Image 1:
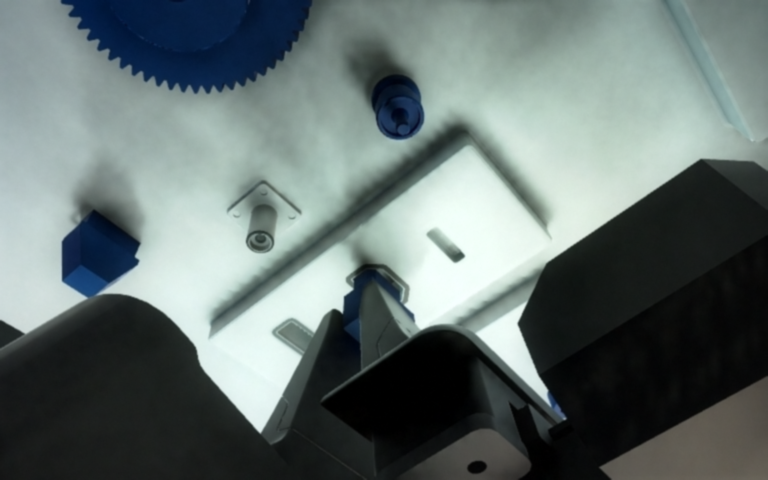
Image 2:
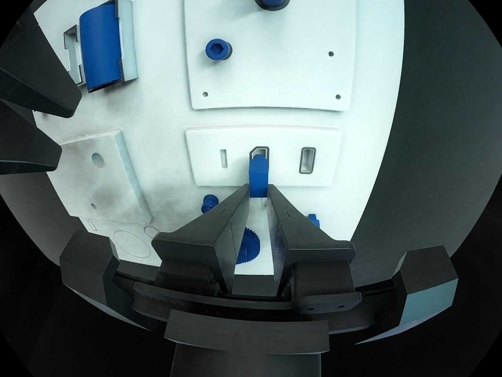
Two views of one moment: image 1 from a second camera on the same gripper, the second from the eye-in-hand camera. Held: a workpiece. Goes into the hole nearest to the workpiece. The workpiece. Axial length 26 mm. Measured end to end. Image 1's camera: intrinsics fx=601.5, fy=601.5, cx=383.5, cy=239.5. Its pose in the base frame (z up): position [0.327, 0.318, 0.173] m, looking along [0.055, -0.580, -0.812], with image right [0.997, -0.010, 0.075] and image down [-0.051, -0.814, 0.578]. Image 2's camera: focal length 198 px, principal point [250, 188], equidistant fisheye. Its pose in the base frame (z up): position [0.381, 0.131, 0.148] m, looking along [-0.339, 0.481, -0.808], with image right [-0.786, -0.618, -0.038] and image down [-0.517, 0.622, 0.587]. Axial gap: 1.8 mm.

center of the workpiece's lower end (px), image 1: [378, 286]
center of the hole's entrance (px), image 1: [381, 287]
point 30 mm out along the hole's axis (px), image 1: [388, 350]
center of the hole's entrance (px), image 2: [259, 160]
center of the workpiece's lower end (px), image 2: [258, 163]
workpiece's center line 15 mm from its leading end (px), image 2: [258, 175]
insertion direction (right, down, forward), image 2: [0.04, -0.59, 0.81]
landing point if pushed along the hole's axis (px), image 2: [258, 162]
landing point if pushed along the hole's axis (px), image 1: [378, 283]
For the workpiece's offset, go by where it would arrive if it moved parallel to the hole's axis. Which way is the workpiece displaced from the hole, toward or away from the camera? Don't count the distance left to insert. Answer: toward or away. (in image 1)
toward
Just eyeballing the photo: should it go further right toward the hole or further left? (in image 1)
It should go further right.
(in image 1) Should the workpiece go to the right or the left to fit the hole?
It should go to the right.
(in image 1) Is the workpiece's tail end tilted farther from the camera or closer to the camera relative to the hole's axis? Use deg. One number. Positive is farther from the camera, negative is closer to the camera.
-4
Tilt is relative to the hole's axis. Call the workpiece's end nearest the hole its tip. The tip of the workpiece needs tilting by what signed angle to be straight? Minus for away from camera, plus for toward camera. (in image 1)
+4°
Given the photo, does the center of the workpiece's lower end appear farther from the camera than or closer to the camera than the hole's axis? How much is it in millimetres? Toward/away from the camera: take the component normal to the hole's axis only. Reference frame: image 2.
1.8 mm farther
